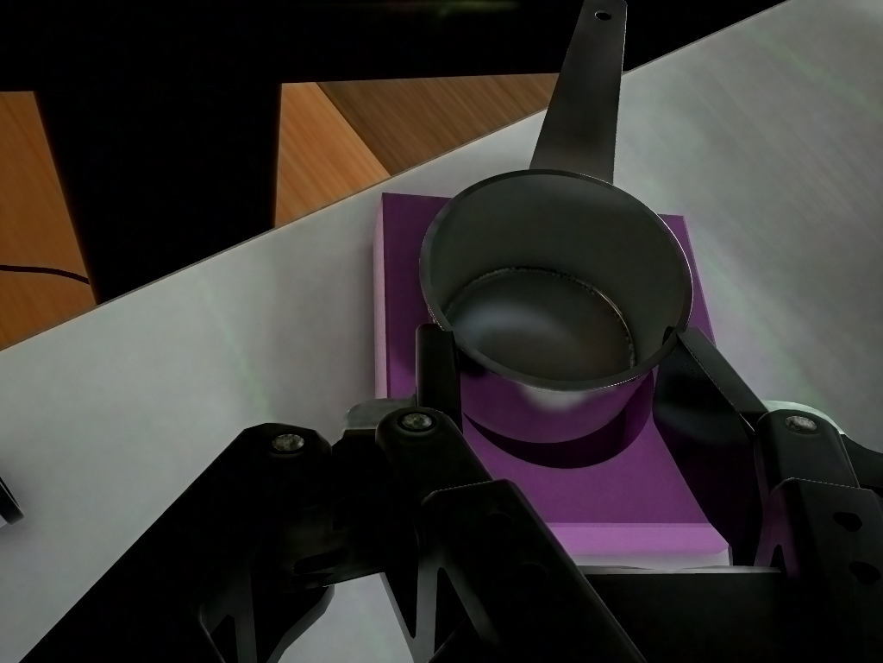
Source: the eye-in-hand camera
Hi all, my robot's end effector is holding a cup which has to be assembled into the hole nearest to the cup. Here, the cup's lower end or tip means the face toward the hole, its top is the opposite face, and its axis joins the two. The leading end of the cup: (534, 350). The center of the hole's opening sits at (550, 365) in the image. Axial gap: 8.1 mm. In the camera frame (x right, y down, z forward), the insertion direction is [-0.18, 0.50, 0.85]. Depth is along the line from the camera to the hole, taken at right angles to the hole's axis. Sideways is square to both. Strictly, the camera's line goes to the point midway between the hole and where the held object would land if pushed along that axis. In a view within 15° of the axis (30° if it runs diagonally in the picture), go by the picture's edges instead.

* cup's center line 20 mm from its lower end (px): (548, 300)
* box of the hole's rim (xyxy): [444, 274, 653, 468]
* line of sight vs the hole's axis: 33°
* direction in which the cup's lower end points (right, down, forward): [-0.05, 0.55, 0.84]
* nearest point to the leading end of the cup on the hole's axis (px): (561, 349)
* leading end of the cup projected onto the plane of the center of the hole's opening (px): (524, 367)
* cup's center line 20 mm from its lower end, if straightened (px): (560, 305)
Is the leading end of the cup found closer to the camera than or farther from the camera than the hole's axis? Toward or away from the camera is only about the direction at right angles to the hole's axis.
closer
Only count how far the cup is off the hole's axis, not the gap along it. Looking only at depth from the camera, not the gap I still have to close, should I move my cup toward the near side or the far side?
Toward the far side.
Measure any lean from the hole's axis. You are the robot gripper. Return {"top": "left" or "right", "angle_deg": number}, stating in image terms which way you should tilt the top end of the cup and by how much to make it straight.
{"top": "right", "angle_deg": 8}
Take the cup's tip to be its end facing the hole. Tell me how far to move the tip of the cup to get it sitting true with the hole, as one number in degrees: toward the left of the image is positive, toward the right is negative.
8°
